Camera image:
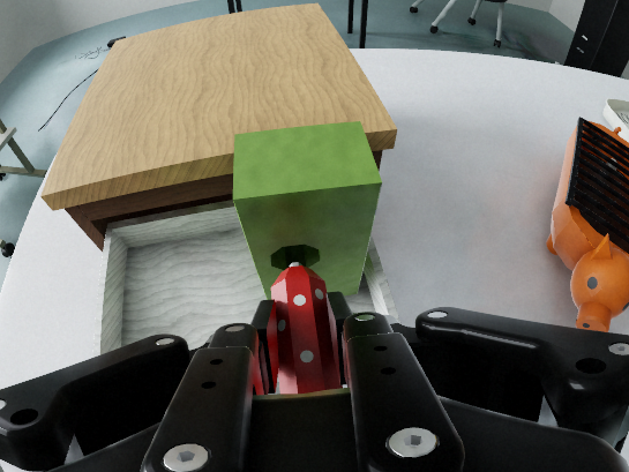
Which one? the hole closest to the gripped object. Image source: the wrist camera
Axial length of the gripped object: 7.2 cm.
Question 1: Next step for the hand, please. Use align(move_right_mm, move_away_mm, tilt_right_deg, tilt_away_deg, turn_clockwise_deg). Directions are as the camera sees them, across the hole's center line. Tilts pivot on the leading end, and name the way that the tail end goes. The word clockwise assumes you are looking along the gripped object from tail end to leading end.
align(0.2, 3.3, 0, 3, 0)

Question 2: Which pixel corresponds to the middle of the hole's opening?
[295, 258]

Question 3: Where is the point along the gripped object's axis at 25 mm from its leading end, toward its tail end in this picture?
[302, 318]

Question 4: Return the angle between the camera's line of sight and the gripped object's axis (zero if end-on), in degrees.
59 deg

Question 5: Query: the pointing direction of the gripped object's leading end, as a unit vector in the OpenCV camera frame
[-0.13, -0.77, 0.62]

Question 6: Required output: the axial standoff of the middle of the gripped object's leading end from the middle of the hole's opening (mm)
5 mm

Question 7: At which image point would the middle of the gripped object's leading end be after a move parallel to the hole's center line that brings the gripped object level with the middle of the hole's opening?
[294, 254]
